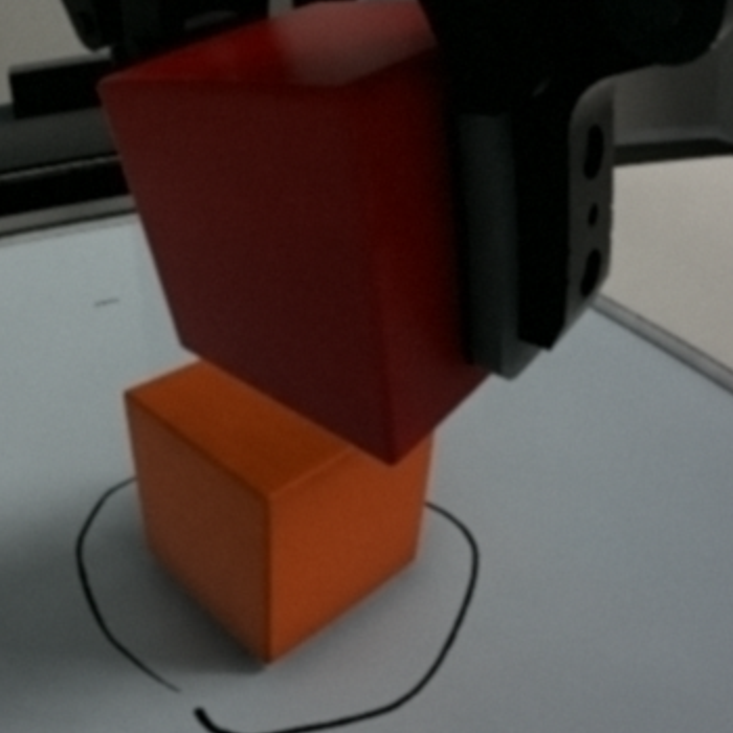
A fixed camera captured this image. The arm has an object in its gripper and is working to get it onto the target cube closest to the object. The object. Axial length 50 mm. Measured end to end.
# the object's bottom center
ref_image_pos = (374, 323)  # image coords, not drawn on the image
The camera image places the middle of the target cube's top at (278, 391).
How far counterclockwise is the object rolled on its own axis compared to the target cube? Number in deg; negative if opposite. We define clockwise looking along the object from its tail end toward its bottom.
0
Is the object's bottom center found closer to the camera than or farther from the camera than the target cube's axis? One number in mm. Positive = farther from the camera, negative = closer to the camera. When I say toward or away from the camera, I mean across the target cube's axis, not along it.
-18.3
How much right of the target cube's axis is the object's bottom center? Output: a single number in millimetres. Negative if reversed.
18.4
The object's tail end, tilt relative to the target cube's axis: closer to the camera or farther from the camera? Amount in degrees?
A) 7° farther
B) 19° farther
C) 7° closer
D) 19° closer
C
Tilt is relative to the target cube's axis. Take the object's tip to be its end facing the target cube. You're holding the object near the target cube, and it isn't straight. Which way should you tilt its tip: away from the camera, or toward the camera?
toward
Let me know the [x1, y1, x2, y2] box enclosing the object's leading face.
[178, 232, 570, 473]
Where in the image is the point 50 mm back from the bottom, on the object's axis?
(325, 30)
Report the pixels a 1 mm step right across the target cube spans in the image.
4.7
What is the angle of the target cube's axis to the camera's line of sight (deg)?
58°
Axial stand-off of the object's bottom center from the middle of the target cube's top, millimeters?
25.1 mm
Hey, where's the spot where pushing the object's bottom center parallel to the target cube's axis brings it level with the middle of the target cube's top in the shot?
(369, 442)
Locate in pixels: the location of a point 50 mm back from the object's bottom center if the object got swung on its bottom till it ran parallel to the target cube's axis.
(370, 21)
